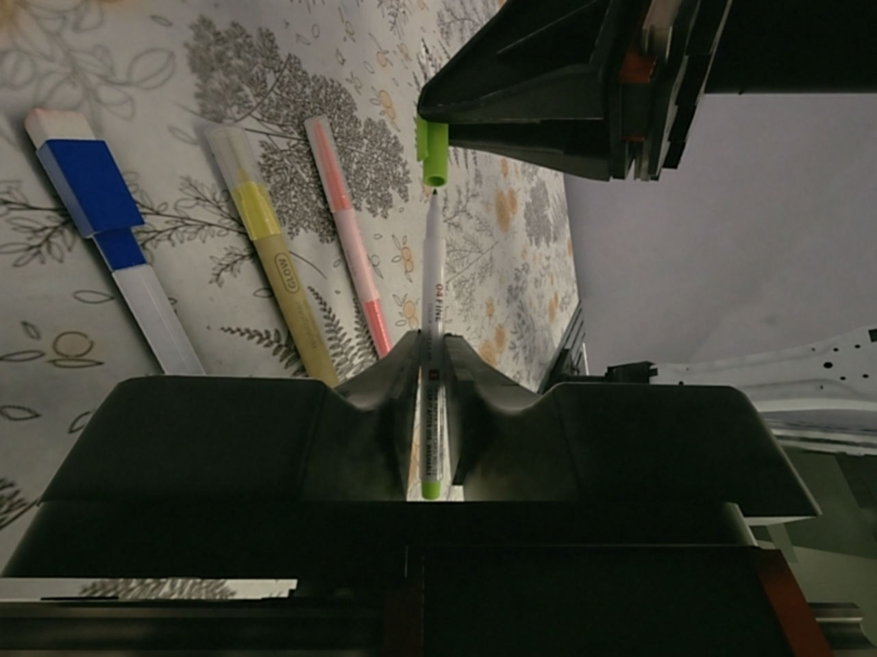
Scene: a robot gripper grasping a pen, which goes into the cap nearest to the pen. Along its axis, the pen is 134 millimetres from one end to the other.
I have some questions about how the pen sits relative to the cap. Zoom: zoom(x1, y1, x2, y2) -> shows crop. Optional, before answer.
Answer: zoom(370, 160, 470, 260)
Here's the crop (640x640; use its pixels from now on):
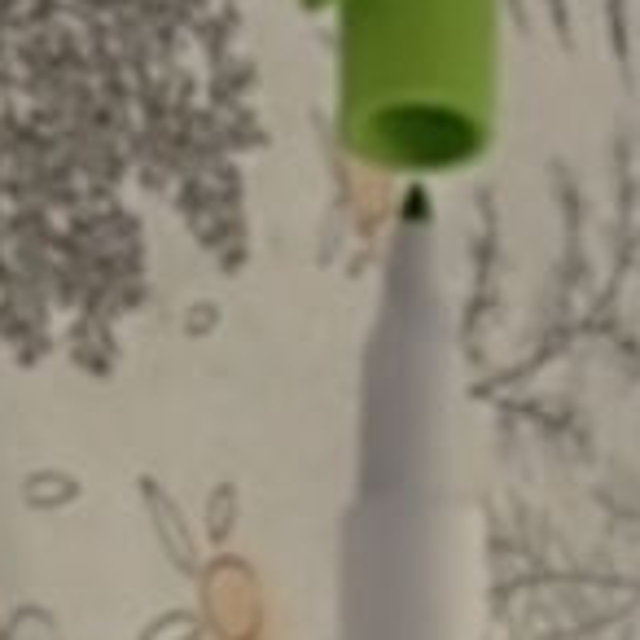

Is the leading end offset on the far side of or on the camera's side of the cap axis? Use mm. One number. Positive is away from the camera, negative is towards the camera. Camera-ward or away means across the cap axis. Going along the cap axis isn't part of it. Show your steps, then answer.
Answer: Leading end at (416, 180), cap at (417, 134)
Gap along the axis ≈ 4.3 mm
Pushed straight in, it lands at (416, 121)
Its miss has a component of 13.6 px towards the camera
Scale that way ≈ 7.5 px/mm
Offset = 13.6 / 7.5 = 1.8 mm
Answer: -1.8

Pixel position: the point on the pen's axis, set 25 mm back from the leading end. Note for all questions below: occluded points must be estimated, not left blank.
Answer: (411, 537)

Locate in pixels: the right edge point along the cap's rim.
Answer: (477, 135)

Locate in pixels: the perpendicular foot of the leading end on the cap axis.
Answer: (416, 193)

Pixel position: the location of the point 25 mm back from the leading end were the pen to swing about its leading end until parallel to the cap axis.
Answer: (413, 531)

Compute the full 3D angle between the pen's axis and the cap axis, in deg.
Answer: 3°
